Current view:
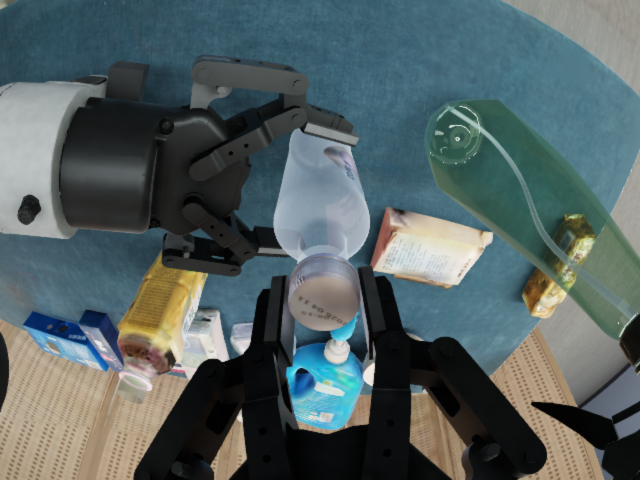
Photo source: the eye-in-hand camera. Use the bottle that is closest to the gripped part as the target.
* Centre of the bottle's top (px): (322, 265)
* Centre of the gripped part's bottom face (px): (324, 283)
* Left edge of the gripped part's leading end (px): (290, 284)
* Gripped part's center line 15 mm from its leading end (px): (324, 301)
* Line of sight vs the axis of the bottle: 40.8°
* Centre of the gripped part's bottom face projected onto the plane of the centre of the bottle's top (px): (323, 272)
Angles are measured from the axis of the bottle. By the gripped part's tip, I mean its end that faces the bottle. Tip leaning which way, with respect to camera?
Away from the camera.
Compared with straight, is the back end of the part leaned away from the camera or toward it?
Toward the camera
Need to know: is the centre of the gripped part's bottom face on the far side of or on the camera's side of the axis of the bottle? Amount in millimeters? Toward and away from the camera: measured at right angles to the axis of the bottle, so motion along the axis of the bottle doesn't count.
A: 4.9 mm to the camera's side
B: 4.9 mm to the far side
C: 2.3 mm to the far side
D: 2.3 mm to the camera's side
B
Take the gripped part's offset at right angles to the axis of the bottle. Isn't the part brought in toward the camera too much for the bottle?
No
